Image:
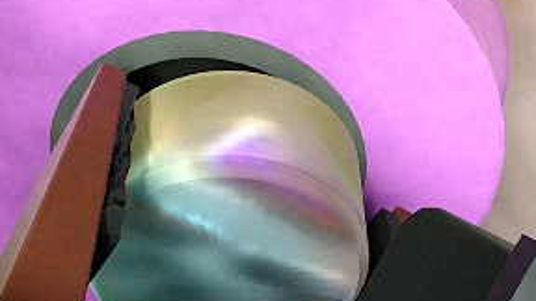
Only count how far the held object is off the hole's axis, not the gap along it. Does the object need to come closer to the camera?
No.

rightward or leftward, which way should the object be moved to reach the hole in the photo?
leftward

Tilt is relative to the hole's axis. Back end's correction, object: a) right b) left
b

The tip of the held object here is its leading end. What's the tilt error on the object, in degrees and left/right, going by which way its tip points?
4° left
